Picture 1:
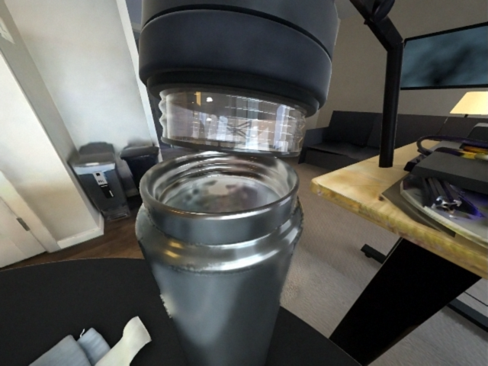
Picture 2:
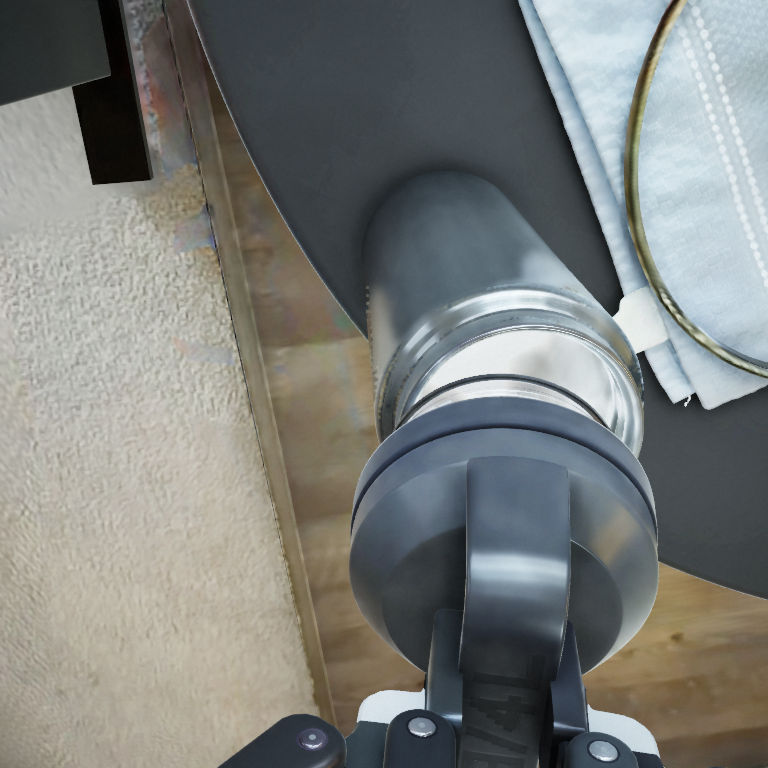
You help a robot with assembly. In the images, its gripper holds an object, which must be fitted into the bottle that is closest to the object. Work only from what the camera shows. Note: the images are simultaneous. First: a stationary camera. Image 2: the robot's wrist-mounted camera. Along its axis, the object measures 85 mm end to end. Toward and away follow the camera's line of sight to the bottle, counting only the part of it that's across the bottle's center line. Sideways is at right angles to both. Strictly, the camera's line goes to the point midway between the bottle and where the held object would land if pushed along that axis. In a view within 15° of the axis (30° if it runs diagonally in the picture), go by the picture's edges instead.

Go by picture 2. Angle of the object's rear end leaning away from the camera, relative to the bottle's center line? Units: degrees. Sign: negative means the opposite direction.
2.7

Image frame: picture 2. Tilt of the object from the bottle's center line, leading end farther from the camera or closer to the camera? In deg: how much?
closer, 2.7°

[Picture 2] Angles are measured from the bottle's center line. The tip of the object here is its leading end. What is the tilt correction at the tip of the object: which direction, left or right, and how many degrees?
Left, 11.6°

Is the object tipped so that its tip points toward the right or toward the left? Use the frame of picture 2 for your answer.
Its tip points toward the right.

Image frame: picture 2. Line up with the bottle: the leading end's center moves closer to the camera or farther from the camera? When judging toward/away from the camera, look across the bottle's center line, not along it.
closer
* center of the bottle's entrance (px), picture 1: (224, 169)
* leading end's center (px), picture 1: (233, 147)
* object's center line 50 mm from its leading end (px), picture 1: (243, 30)
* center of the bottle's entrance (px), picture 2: (521, 441)
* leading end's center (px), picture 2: (500, 472)
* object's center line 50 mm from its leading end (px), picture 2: (500, 596)
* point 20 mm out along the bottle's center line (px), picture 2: (535, 474)
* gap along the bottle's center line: 9.3 mm
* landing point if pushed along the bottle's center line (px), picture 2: (494, 456)
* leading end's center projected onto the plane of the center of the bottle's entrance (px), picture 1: (233, 163)

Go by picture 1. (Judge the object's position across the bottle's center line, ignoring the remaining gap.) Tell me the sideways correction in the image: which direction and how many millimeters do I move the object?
Left, 4.8 mm

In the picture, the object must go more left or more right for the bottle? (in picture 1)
More left
